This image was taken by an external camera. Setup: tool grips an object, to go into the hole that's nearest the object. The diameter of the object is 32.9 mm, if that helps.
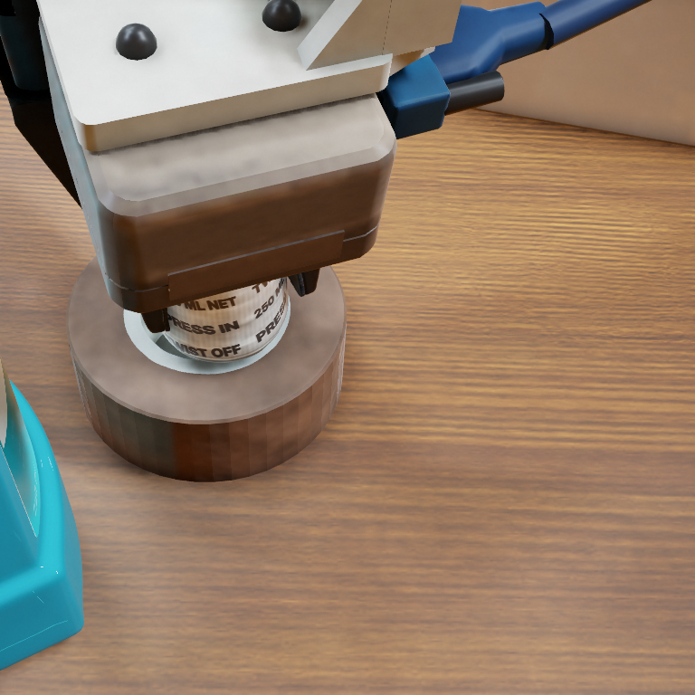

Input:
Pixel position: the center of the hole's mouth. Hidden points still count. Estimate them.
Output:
[207, 308]

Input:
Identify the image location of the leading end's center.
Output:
[222, 312]

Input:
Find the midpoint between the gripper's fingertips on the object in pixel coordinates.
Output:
[222, 298]

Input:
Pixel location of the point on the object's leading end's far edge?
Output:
[219, 262]

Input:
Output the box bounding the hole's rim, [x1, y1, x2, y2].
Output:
[140, 260, 274, 360]

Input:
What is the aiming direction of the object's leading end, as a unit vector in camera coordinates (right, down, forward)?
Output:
[-0.04, 0.53, 0.84]

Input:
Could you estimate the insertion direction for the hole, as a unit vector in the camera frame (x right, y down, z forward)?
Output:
[-0.05, 0.63, 0.78]

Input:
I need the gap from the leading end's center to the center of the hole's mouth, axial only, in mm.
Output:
3.1 mm

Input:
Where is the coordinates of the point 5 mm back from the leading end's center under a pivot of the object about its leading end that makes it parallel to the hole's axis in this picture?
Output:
[222, 299]

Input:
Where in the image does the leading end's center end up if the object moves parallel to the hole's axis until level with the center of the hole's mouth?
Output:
[223, 320]

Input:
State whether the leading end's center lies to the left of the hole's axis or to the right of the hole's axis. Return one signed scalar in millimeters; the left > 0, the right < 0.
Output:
-3.7

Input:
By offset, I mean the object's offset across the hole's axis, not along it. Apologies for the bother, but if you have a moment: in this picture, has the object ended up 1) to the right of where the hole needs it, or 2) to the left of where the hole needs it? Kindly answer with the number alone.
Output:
1

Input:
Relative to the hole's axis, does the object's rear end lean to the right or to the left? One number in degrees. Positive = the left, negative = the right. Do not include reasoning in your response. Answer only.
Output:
1

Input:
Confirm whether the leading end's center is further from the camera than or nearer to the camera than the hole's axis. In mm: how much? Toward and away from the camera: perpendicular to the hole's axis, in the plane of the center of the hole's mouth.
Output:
nearer, 4.4 mm

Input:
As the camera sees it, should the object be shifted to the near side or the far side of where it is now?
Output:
the far side

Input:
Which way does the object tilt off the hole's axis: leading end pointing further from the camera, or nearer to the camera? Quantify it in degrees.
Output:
further, 6°

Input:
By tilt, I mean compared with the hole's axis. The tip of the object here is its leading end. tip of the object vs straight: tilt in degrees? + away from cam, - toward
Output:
+6°
